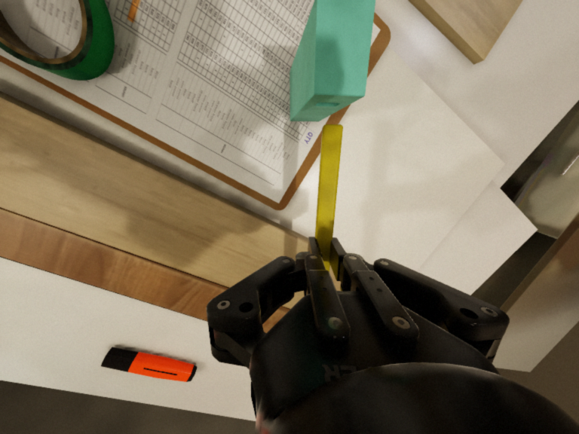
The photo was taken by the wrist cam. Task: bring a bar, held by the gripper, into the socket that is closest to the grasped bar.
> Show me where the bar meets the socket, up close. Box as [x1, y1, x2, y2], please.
[290, 80, 400, 190]
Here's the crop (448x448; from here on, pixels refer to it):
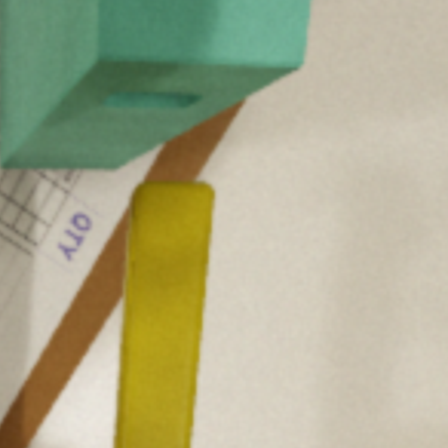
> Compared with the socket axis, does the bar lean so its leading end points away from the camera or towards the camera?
Away
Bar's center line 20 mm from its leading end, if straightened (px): (165, 297)
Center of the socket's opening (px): (151, 100)
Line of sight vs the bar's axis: 78.9 degrees
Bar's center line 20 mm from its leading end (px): (163, 297)
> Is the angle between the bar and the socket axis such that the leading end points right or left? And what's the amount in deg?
1.0 degrees right
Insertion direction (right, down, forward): [0.00, -0.94, -0.33]
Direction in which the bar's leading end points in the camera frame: [0.02, -0.96, -0.27]
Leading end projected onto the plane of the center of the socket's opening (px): (177, 101)
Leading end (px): (172, 183)
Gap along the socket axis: 13 mm
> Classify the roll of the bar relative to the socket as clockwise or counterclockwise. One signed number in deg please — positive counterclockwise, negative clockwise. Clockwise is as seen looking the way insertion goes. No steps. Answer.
10.2
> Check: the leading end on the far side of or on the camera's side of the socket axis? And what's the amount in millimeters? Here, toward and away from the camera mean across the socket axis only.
Unclear from this view: probably between 4 mm to the camera's side and 6 mm to the far side. I'd look again from closer, or from another side.
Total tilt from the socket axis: 3.9 degrees
